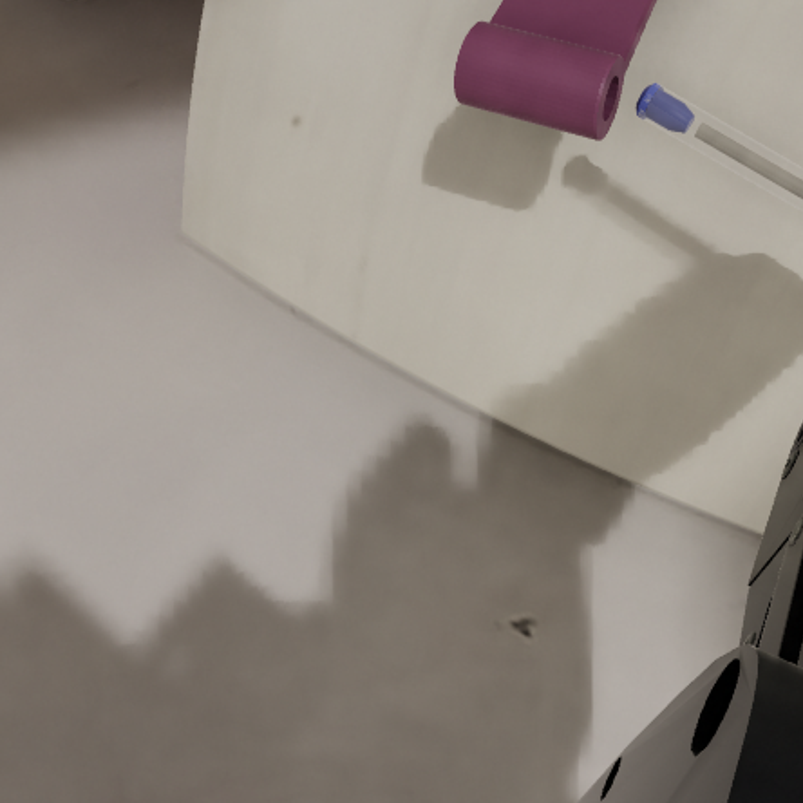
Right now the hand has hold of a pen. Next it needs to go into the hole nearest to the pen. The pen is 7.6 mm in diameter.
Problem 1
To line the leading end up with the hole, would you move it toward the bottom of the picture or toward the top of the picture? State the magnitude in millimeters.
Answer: down, 1.8 mm

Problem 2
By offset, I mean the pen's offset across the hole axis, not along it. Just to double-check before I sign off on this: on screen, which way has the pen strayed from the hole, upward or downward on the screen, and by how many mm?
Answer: Upward, 1.8 mm

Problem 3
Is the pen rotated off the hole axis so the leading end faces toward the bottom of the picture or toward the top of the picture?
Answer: up

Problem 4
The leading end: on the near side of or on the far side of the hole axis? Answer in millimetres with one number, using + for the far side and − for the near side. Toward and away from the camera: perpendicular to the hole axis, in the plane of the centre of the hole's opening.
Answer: 7.2

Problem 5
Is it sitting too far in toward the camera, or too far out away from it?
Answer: Too far out away from it

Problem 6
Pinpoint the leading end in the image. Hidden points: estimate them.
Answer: [642, 96]

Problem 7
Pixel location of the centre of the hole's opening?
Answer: [610, 98]

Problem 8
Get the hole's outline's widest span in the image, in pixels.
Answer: 47 px

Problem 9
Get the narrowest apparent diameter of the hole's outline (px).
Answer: 10 px

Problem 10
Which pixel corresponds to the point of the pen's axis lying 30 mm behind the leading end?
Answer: [773, 173]

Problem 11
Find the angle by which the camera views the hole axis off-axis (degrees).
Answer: 77.1°

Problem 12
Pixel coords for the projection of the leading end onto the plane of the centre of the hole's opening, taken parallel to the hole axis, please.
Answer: [621, 91]
